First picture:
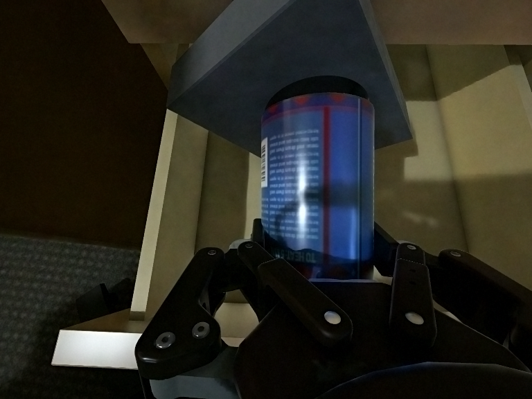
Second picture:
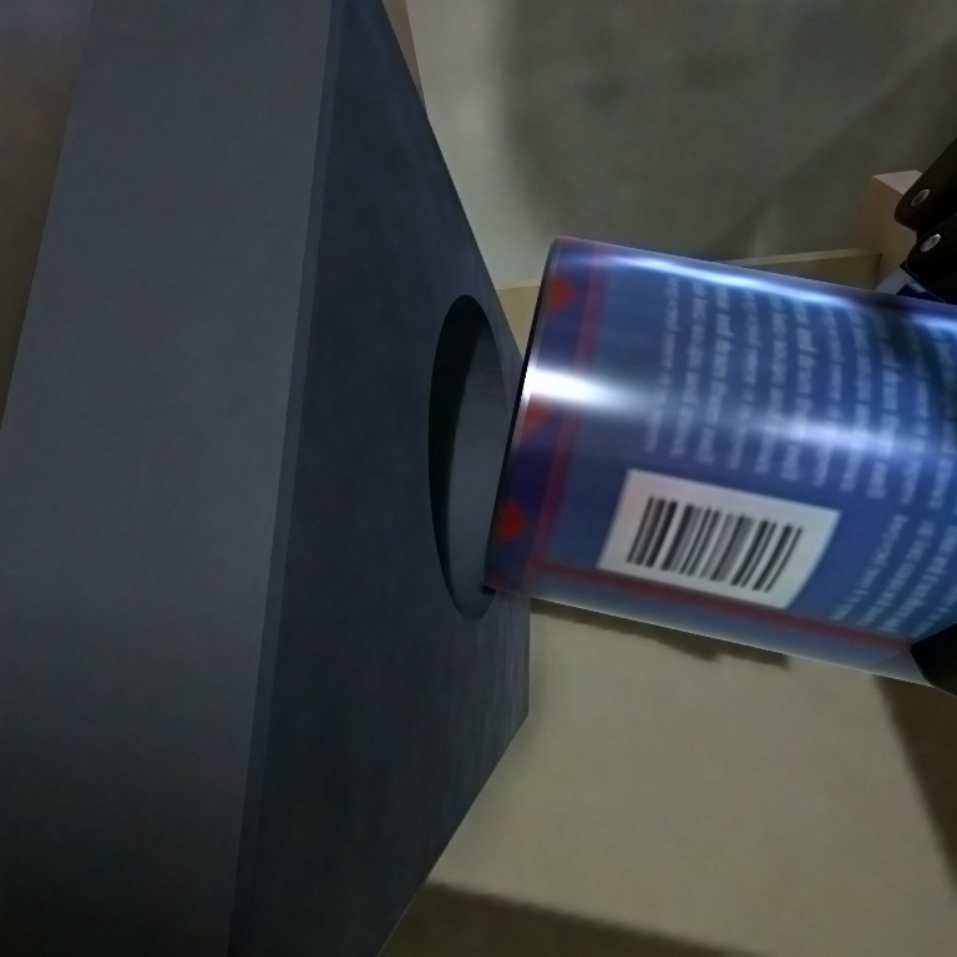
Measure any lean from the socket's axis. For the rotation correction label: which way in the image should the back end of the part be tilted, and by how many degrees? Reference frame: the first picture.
Right, 4°

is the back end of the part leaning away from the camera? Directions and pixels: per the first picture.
yes

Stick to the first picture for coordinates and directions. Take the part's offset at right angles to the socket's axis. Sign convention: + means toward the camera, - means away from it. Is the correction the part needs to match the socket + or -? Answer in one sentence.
The correction is -.
